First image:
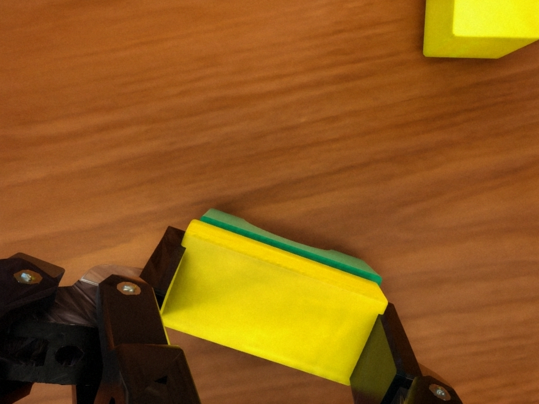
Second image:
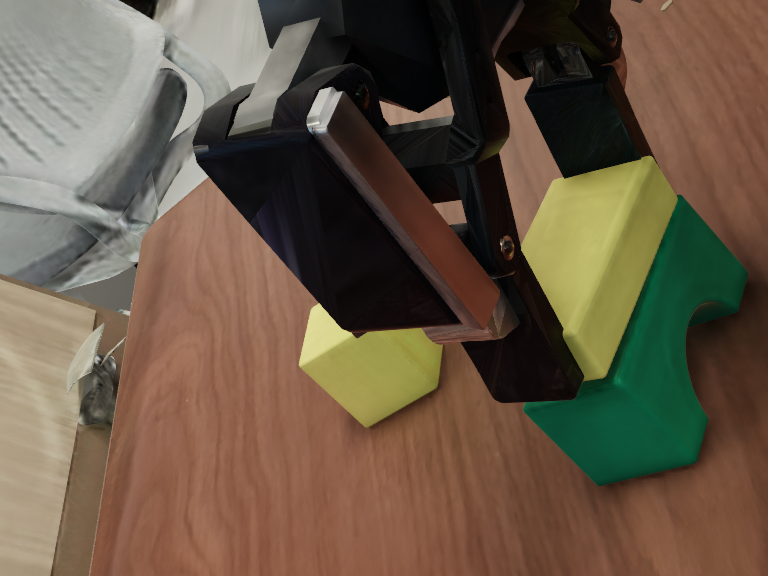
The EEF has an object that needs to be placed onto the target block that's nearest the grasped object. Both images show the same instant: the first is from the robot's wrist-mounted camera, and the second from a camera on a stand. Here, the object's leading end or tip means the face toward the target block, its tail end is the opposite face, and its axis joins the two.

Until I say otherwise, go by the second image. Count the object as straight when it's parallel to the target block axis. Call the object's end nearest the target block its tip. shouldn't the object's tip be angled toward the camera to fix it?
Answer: yes
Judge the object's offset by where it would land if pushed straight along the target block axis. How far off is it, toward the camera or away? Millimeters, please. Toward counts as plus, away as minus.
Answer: +2 mm
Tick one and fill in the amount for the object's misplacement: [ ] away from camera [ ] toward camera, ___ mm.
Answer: Toward camera, 2 mm
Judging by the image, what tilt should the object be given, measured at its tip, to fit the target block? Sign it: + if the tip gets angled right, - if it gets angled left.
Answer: 8°
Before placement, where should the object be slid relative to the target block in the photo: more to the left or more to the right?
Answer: It should be slid more to the right.
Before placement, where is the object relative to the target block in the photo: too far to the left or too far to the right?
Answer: It's too far to the left.
